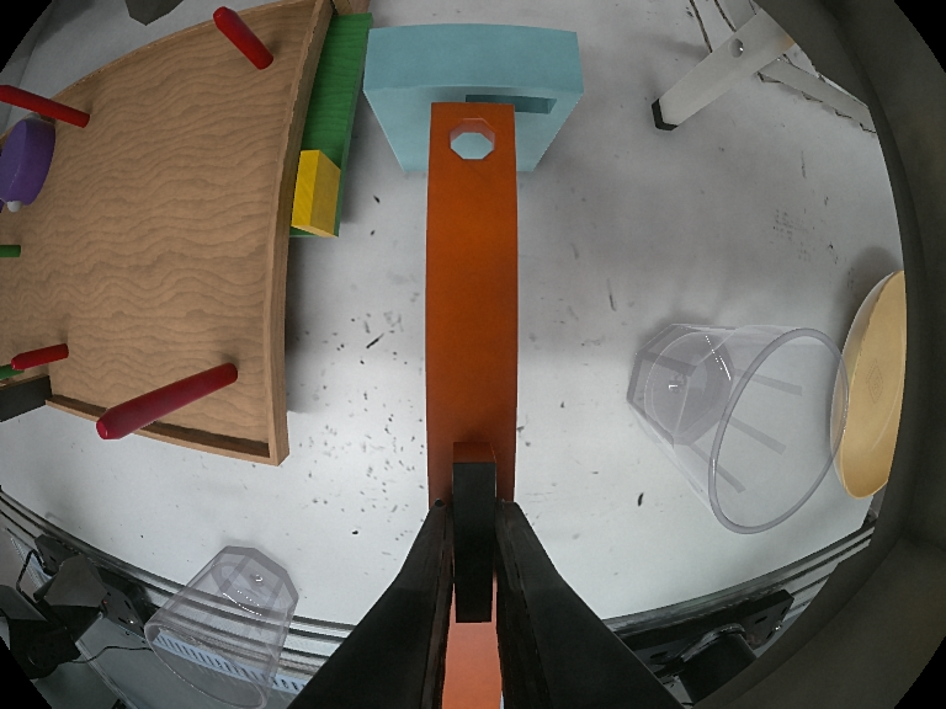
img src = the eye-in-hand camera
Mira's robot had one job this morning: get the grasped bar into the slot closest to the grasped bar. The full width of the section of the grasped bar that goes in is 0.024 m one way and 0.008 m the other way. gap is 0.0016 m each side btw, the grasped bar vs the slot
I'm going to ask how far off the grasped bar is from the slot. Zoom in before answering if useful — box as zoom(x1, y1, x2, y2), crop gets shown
zoom(270, 30, 620, 380)
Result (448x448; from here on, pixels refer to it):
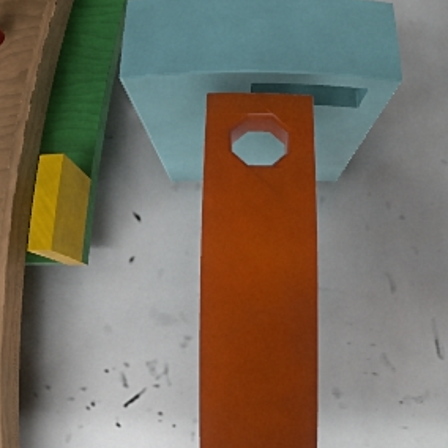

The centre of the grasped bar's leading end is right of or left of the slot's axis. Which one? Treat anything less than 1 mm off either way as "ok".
left

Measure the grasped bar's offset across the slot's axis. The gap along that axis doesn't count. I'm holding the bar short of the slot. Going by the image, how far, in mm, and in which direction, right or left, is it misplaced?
11 mm, left

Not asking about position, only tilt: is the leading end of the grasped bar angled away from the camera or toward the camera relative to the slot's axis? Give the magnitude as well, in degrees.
6.1 degrees away

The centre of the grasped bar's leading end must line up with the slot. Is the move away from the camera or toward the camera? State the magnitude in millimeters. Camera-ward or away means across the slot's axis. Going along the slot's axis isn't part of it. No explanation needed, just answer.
3 mm away

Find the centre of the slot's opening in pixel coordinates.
[307, 94]

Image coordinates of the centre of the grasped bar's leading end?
[259, 101]

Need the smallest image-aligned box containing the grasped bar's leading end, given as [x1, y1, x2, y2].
[206, 92, 313, 112]

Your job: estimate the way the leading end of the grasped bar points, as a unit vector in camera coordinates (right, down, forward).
[0.00, -1.00, -0.07]

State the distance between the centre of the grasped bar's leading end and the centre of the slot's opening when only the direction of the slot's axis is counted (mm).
3

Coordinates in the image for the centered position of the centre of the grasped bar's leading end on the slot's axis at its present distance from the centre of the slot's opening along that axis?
[308, 107]

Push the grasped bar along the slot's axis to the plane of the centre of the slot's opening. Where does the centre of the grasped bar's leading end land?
[259, 89]

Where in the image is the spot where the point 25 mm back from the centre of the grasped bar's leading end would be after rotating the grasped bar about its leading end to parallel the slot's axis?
[260, 198]
